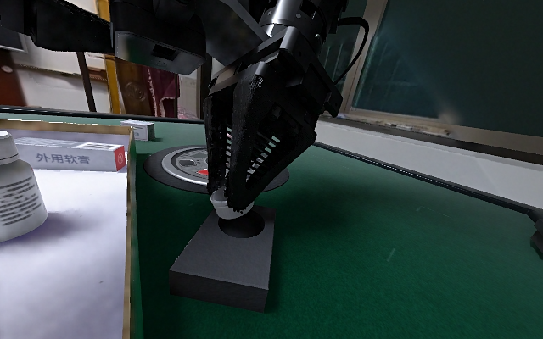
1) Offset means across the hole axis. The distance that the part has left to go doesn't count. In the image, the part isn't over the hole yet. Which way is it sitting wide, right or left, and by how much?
Left, 5.9 mm

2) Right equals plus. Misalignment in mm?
-5.9 mm

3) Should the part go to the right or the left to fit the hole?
It should go to the right.

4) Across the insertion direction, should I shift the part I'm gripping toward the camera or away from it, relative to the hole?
I should shift it toward the camera.

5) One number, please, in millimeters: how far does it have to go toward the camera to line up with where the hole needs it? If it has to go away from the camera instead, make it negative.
+8.0 mm

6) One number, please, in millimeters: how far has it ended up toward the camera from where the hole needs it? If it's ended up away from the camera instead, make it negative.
-8.0 mm

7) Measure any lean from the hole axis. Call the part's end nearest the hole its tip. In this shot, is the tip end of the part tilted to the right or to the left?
It's tilted to the right.

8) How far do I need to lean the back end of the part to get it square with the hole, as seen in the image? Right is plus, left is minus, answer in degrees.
22°
